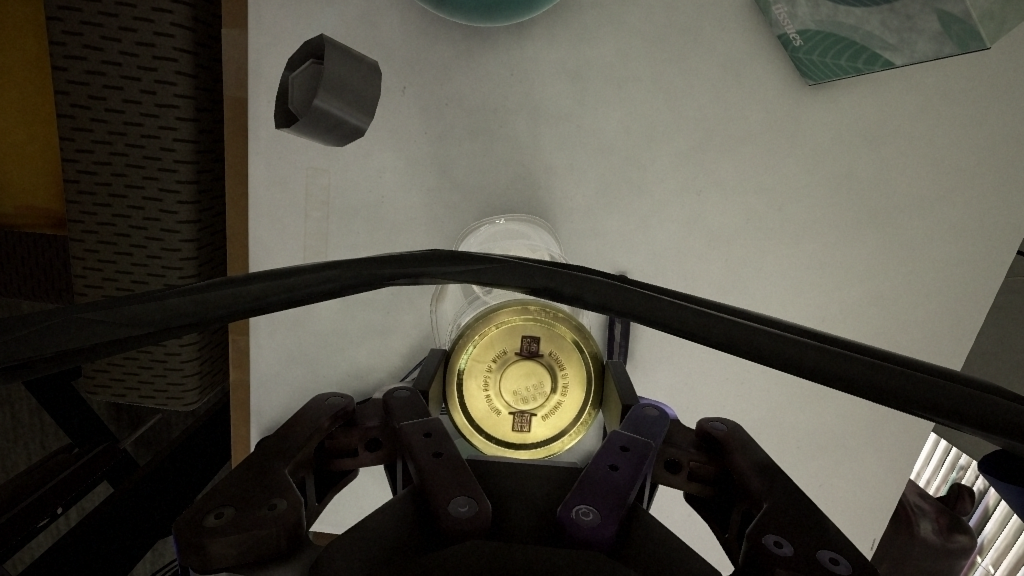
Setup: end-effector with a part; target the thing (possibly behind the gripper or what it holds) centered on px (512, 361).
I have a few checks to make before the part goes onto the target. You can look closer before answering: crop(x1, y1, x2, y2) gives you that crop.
crop(370, 250, 660, 540)
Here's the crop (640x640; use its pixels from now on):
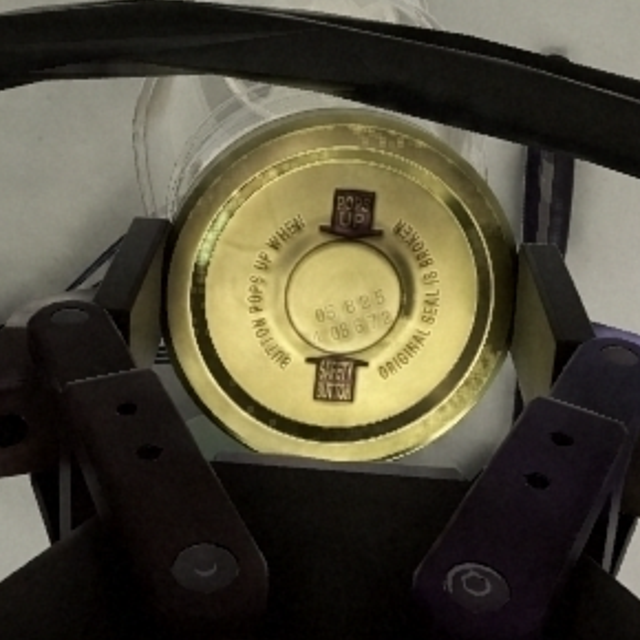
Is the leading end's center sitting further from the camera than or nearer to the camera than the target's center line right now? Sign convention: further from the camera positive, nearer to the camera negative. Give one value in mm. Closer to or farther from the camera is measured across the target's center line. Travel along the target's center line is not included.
+3
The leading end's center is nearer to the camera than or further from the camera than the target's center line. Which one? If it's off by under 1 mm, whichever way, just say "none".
Further
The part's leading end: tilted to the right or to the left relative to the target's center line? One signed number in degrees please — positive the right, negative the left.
-5
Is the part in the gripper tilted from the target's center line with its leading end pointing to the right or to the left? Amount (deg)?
Left, 5°
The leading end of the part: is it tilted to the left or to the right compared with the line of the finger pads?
Left
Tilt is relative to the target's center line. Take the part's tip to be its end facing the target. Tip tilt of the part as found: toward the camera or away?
As found, the tip is tilted 11° away from the camera.
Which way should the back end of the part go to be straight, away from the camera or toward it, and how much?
Away from the camera, 11 degrees.
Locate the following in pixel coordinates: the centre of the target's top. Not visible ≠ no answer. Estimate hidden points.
[314, 245]
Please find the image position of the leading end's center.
[337, 281]
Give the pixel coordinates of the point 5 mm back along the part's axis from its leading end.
[339, 289]
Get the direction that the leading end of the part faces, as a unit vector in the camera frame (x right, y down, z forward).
[-0.09, -0.10, 0.99]
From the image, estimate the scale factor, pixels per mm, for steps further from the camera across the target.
4.6
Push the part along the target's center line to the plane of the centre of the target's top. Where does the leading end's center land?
[335, 257]
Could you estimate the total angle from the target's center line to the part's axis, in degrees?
12°
